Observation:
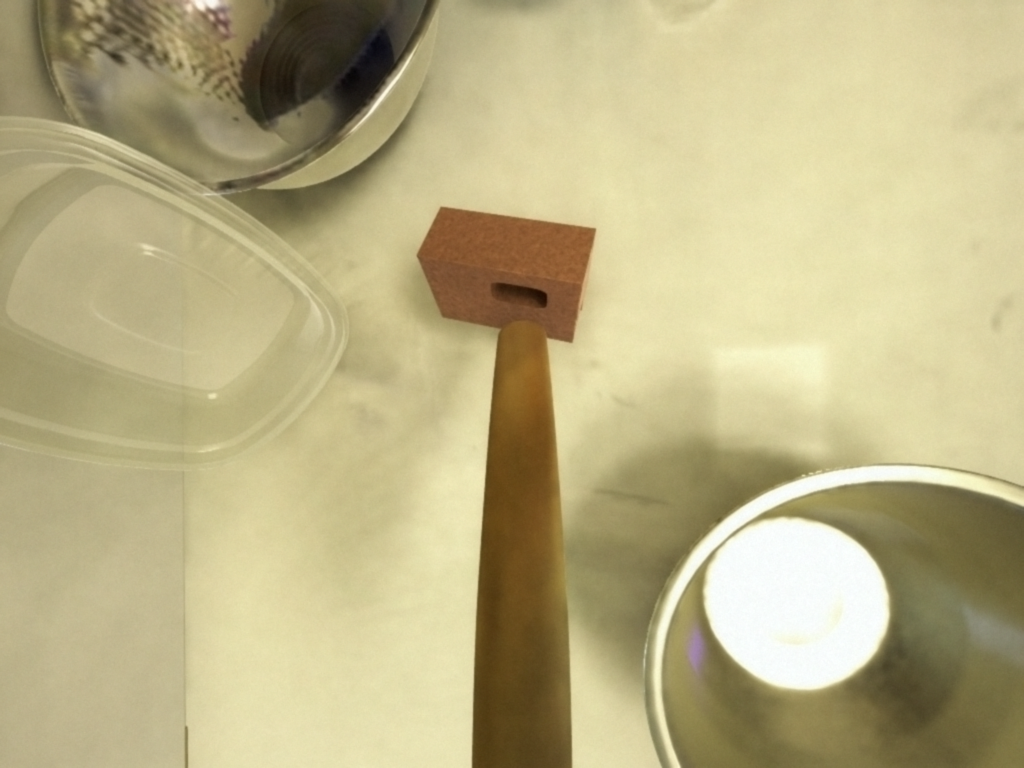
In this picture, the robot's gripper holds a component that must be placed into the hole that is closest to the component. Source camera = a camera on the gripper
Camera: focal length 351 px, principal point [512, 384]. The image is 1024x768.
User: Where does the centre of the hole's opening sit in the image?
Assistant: [518, 295]
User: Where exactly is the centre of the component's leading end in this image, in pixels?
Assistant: [522, 328]
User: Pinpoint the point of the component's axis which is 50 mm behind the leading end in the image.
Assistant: [522, 427]
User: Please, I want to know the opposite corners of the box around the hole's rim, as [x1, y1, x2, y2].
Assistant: [490, 282, 547, 308]
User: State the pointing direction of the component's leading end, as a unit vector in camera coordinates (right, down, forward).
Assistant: [0.02, -0.81, 0.59]
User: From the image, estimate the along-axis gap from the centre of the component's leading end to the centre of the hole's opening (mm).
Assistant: 16 mm
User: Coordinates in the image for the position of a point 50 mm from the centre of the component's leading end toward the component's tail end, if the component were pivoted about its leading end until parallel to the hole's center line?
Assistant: [489, 433]
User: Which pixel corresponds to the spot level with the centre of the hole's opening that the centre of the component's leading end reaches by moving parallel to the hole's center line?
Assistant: [531, 299]
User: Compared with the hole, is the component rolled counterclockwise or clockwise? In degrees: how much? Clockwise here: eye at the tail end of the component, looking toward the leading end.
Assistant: Counterclockwise, 2 degrees
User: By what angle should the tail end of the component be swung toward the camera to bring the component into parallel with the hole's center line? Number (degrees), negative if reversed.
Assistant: -15
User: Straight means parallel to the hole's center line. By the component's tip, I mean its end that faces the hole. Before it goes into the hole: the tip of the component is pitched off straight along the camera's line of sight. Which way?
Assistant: Away from the lens
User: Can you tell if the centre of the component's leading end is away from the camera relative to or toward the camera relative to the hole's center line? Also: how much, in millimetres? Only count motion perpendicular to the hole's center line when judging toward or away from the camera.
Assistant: 0 mm
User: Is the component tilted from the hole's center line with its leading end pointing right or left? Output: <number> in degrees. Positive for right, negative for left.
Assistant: -12
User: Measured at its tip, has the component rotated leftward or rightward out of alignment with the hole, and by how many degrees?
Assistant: Leftward, 12°
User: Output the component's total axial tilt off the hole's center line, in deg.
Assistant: 19 degrees
